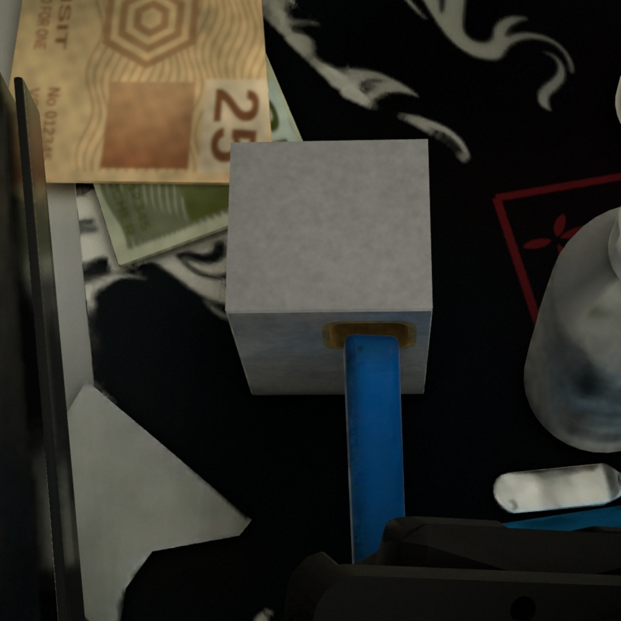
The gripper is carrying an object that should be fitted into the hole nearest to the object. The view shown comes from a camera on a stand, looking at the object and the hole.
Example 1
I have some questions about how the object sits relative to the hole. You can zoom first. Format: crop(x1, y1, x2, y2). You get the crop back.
crop(240, 260, 500, 520)
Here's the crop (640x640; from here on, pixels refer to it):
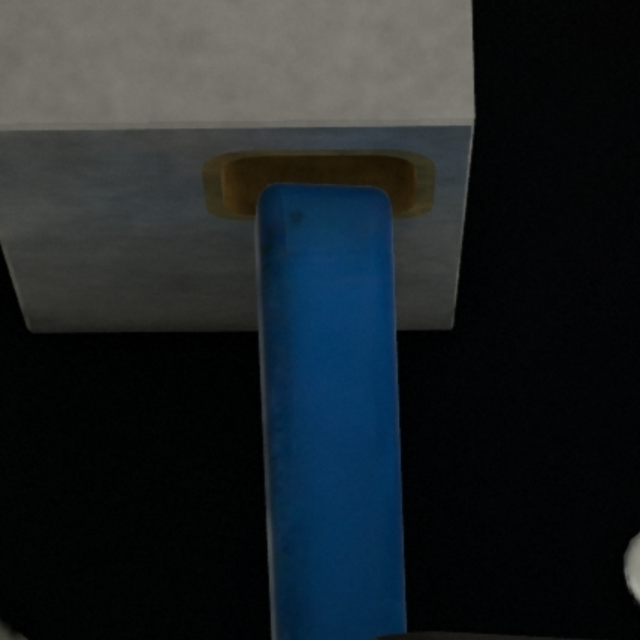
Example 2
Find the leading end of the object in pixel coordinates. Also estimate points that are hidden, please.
[321, 197]
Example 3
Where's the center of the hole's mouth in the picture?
[318, 185]
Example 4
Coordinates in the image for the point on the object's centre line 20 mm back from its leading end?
[328, 386]
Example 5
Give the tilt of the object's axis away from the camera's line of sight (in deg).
65
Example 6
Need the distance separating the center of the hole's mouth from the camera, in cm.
31.6 cm
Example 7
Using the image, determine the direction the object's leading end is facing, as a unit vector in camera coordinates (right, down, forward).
[-0.01, -0.89, 0.45]
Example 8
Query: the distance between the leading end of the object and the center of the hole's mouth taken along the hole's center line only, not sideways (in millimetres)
1.1
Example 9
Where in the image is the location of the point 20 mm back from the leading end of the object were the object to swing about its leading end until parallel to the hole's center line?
[323, 393]
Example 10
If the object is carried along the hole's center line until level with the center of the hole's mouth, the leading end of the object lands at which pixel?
[321, 186]
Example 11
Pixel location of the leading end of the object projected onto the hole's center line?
[319, 196]
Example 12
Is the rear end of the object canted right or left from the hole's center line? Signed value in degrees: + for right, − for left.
+1
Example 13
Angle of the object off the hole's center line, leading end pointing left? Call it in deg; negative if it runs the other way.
+1
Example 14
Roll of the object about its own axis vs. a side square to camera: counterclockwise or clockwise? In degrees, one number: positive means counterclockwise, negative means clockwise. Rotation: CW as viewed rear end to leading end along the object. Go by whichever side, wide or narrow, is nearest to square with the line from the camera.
-4
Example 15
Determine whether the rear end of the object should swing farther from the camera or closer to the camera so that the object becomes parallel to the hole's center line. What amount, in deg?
6° farther
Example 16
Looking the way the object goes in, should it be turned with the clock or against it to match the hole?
Against it
